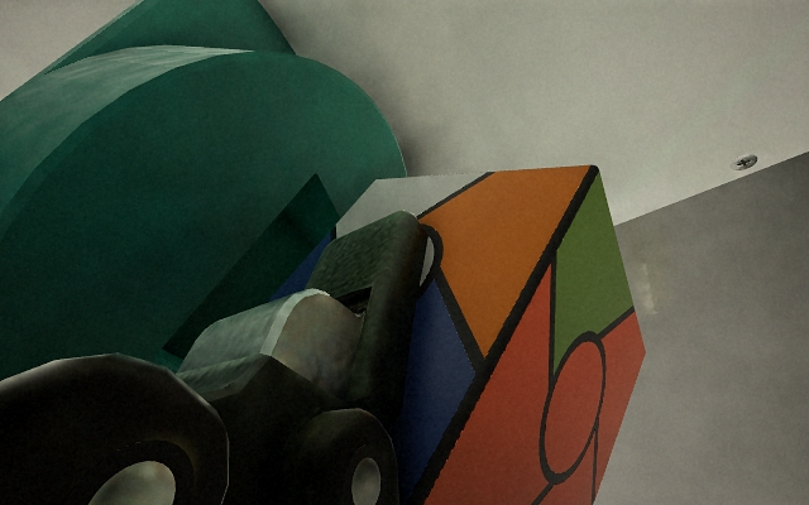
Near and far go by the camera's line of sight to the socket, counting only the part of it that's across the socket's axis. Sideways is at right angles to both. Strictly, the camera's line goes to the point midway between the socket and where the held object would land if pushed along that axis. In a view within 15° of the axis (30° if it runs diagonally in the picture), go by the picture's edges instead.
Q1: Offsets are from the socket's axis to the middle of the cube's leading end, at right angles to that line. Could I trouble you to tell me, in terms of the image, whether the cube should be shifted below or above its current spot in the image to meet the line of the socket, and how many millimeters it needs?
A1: Below, 5.4 mm

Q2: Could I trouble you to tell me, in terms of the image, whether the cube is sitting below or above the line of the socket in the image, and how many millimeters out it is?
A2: Above, 5.4 mm

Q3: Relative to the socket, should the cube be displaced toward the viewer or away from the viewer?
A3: Away from the viewer

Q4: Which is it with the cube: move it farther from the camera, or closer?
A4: Move it farther from the camera, 4.0 mm.

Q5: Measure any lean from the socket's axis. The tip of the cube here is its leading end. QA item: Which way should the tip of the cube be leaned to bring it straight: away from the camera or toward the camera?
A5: The tip should be leaned 23° toward the camera.
